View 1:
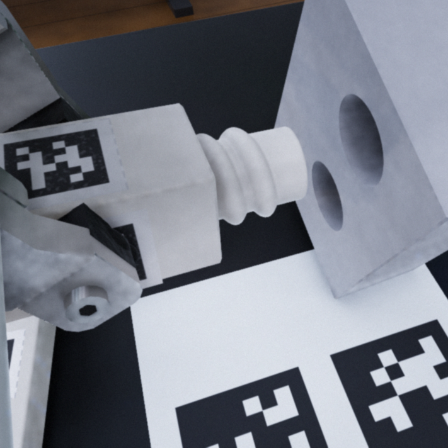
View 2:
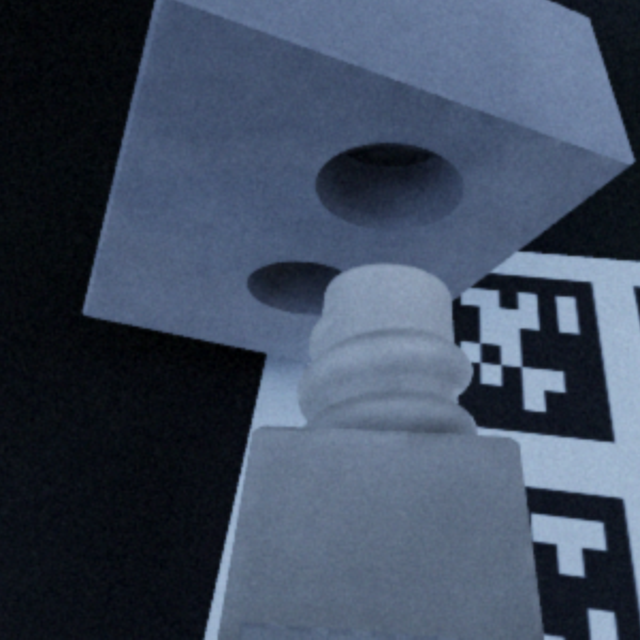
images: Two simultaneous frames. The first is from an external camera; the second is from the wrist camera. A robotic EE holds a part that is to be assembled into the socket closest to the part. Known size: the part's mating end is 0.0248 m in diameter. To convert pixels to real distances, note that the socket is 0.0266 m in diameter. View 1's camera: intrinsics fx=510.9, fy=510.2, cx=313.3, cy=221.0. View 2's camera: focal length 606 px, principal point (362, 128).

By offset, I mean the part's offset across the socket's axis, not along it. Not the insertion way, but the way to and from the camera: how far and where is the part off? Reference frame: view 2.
0.8 mm too far from the camera

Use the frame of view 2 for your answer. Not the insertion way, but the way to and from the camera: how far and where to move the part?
0.8 mm closer to the camera

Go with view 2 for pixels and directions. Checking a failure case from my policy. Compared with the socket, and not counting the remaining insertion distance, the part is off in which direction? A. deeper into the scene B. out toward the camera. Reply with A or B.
A

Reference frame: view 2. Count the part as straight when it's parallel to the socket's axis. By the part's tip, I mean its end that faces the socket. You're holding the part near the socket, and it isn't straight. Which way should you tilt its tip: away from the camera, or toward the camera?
toward
